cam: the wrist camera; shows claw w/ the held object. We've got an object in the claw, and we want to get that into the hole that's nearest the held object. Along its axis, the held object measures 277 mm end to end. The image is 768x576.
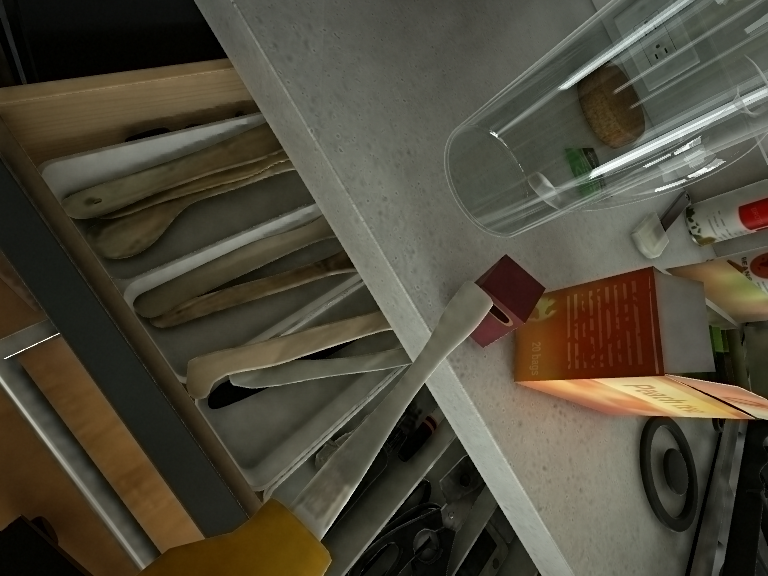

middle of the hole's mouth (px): (494, 310)
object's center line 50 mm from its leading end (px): (444, 340)
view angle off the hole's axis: 48.1 degrees
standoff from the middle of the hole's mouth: 6 mm
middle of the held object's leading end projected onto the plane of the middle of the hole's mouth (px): (484, 285)
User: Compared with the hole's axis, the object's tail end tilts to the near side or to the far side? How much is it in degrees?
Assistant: near side, 5.9 degrees
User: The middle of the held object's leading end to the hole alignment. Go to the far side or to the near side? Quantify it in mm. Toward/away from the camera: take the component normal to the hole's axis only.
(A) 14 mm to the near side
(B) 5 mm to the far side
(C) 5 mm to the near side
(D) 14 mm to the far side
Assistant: D
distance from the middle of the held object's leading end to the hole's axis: 20 mm
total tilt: 5.9 degrees
